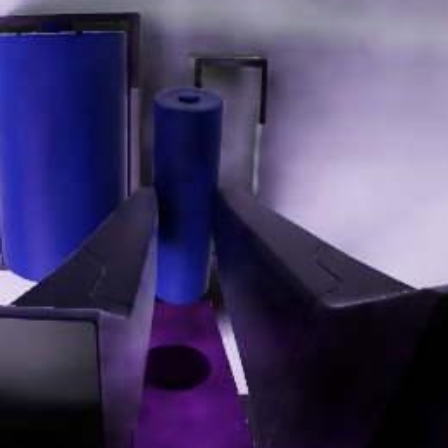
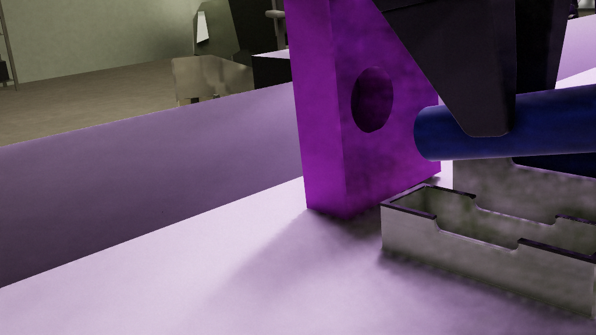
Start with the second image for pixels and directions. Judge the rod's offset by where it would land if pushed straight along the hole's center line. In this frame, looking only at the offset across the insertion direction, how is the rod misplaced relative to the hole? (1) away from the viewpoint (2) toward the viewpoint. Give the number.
1
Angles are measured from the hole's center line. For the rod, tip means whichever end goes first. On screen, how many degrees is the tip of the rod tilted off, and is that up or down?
12°, down
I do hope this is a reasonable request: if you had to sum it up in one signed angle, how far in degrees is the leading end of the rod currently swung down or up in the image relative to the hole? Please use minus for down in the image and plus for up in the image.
-12°
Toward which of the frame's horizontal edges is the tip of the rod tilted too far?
Toward the bottom edge
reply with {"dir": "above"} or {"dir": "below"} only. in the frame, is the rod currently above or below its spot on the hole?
{"dir": "below"}
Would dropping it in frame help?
No
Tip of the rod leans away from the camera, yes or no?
Yes
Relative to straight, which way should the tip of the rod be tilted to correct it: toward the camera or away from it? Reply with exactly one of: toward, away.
toward
